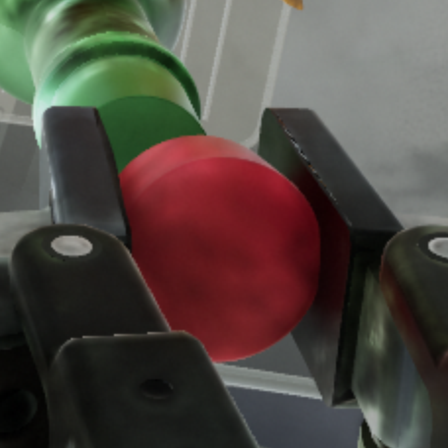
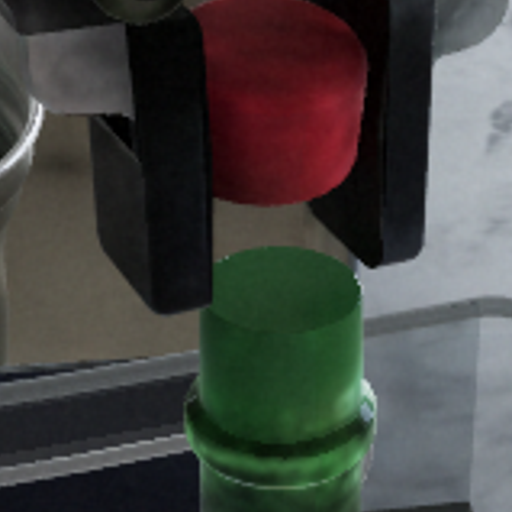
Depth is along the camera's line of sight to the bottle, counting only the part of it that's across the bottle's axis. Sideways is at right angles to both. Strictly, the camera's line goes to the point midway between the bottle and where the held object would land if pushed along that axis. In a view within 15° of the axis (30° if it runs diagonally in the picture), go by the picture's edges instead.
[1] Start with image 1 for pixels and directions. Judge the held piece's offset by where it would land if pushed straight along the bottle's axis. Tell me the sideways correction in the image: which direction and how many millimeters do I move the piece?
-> Left, 3.6 mm
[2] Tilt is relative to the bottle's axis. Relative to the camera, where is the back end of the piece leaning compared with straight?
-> Toward the camera
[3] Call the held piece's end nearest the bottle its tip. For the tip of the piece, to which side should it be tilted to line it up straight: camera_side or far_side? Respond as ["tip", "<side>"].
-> ["tip", "camera_side"]
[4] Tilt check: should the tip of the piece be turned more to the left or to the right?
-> right
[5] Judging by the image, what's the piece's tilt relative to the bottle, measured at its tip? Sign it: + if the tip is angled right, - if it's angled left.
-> -4.9°
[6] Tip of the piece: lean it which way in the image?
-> Right
